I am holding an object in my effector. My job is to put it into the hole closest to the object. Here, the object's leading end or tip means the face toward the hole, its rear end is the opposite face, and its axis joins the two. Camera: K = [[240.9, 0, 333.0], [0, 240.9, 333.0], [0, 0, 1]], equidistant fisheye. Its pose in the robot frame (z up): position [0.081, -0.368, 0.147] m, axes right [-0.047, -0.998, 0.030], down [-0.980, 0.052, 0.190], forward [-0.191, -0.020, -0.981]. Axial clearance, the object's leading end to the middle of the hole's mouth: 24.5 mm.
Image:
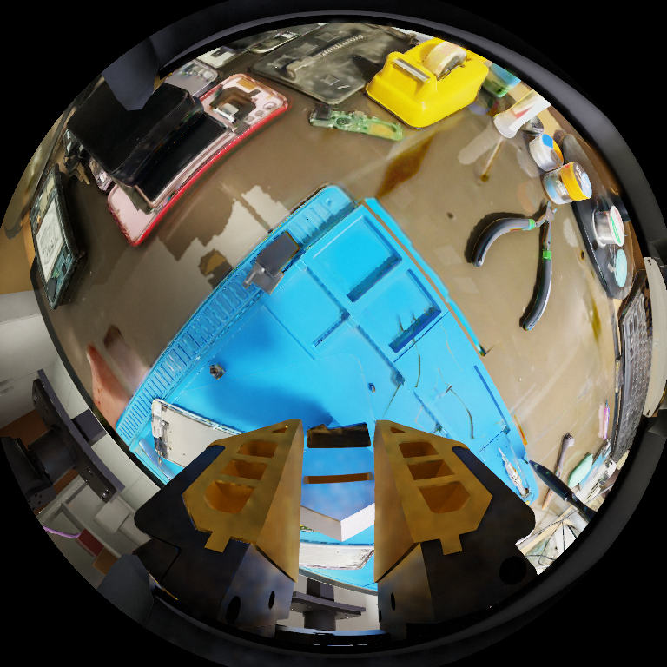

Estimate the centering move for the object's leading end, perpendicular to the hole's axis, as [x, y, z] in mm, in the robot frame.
[0.0, 1.0, -5.1]
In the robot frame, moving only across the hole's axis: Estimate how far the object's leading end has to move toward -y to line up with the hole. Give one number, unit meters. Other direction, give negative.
-0.0010
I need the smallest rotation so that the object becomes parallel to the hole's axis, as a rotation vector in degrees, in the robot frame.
[0, -8, 1]
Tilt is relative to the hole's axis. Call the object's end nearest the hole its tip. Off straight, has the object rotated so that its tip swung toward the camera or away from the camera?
Toward the camera
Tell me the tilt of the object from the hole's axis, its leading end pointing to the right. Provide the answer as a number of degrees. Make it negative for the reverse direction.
-1
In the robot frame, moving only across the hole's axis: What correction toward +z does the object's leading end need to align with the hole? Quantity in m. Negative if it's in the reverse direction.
-0.0051
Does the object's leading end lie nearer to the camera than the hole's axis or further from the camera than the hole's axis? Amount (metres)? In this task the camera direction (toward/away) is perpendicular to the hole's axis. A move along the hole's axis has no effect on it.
0.0051 m nearer
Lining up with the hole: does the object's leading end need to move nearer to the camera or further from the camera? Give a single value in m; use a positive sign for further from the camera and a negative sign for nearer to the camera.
0.0051
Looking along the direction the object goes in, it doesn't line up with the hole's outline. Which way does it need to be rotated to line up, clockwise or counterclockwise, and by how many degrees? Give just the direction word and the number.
counterclockwise 3
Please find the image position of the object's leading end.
(338, 447)
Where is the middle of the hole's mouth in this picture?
(338, 478)
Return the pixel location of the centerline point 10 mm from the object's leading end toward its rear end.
(338, 426)
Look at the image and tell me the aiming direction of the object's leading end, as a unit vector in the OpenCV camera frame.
[0.03, 1.00, 0.05]
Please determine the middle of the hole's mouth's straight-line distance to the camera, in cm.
12.4 cm
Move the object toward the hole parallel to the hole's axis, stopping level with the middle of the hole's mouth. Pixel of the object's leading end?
(340, 485)
